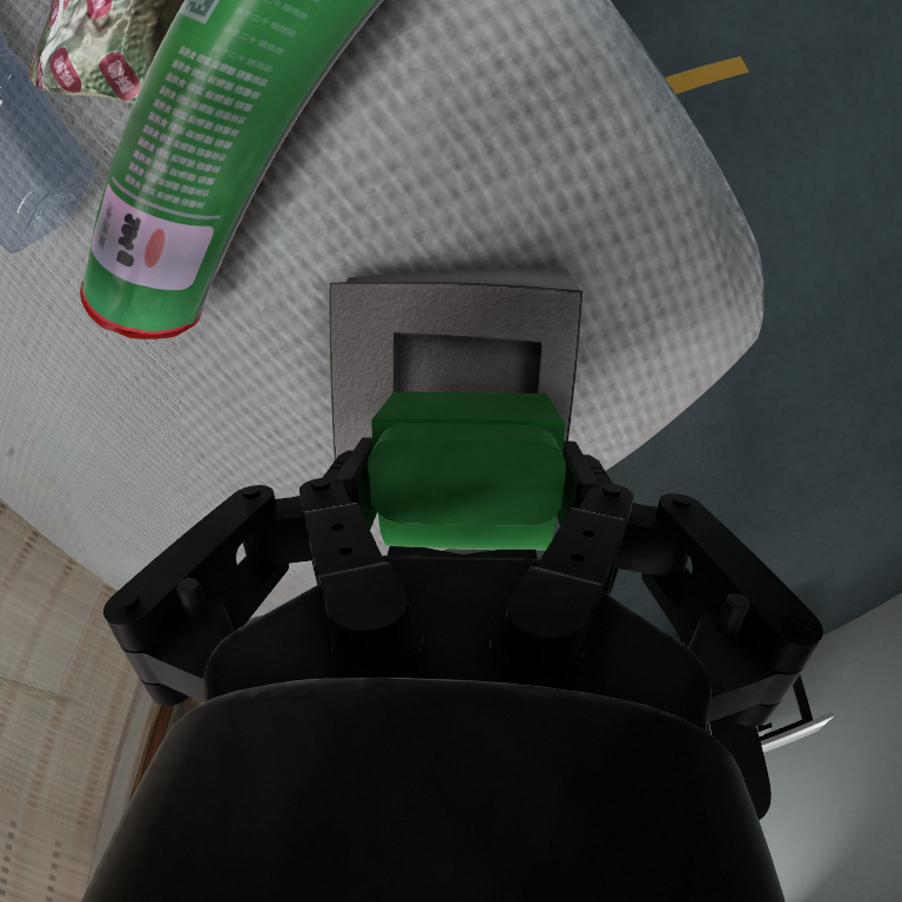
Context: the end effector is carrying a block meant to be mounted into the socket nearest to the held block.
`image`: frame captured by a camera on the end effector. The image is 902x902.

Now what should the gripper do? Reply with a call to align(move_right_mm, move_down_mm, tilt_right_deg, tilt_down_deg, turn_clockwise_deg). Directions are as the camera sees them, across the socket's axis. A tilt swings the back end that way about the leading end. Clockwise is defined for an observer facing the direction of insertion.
align(-5.8, -19.9, -10, -1, 2)
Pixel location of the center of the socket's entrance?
(462, 406)
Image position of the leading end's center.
(469, 461)
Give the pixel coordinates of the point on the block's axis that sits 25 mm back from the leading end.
(467, 487)
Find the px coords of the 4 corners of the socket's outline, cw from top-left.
(393, 332), (541, 342), (529, 480), (393, 463)
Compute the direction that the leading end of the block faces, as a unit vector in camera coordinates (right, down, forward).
[0.06, -0.35, 0.93]
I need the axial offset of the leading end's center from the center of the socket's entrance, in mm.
12
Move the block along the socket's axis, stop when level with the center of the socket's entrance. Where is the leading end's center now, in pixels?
(474, 452)
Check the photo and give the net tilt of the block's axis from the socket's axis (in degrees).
10
